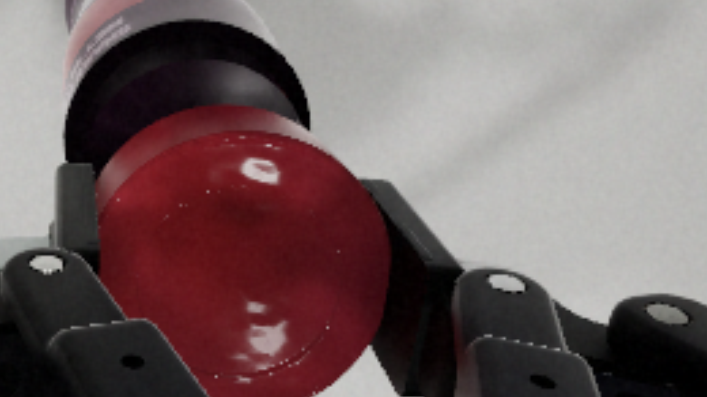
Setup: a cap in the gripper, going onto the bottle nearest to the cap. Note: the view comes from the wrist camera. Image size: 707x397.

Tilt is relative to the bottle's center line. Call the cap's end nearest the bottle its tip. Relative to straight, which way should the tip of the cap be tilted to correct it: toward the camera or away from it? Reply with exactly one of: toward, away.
toward
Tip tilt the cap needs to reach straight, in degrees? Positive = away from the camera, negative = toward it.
-11°
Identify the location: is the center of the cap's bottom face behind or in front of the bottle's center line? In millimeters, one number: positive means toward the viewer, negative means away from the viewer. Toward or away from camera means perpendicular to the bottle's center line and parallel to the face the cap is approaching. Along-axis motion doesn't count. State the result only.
-9
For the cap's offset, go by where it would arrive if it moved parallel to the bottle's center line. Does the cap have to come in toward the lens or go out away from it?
in
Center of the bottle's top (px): (194, 163)
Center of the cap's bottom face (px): (219, 239)
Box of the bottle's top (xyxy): [83, 58, 305, 259]
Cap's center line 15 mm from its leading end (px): (233, 270)
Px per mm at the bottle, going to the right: 5.3
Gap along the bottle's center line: 14 mm
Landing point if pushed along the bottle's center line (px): (207, 201)
